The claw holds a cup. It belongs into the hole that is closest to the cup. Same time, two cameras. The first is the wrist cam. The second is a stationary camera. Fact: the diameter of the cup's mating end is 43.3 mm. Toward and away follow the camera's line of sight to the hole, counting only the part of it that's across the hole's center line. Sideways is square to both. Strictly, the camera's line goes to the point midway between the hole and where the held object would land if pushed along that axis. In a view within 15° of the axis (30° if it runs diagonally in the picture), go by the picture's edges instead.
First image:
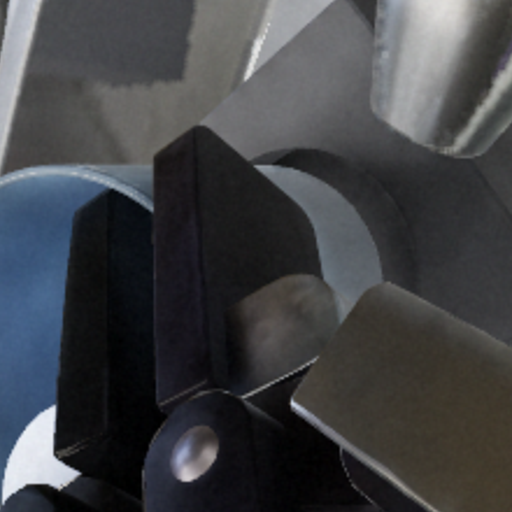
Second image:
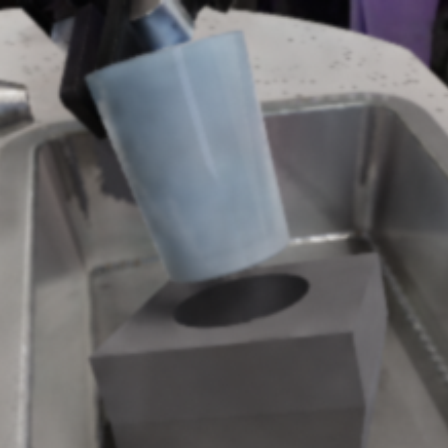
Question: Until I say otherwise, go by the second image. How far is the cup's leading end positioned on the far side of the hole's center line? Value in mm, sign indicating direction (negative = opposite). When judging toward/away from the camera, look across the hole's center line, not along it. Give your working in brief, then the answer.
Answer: The second image: leading end at [229, 259], hole at [241, 298]
The first image: leading end at [272, 281], hole at [301, 269]
Let g be the gap along the axis, d the offset away from the second image's camera, and s the offset to the right in the second image
s ≈ -0.6 mm
In the second image it looks 13.3 mm out along the axis: 0.95 g + 0.32 d = 13.3
In the first image it looks 0.0 mm across the axis (down is positive): 0.83 d + 0.56 s = 0.0
Solving: g = 13.9 mm, d = 0.4 mm
So: 0.4
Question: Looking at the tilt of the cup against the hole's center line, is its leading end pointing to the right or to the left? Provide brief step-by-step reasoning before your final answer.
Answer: Leading end at [229, 259]
50 mm back along its center line: [180, 105]
If it were straight, that would be at [191, 102]
The difference has a component of 11.0 px to the left
At about 3.32 px/mm, that's 11.0 / 3.32 = 3.3 mm
Its rear end leans asin(3.3 / 50) = 4° that way, so its leading end points to the right
So: Right
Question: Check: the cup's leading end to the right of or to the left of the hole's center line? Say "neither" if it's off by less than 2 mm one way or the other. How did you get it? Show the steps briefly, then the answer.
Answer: Leading end at [229, 259], hole at [241, 298]
Gap along the axis ≈ 13.9 mm
Pushed straight in, it lands at [239, 298]
Its miss has a component of 1.9 px to the left
Scale that way ≈ 3.0 px/mm
Offset = 1.9 / 3.0 = 0.6 mm
So: neither
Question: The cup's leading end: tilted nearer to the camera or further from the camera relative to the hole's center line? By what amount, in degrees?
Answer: 2 deg nearer
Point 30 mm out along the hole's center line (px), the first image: [223, 302]
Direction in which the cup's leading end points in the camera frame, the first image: [0.40, -0.08, 0.92]
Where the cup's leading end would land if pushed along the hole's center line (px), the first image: [304, 268]
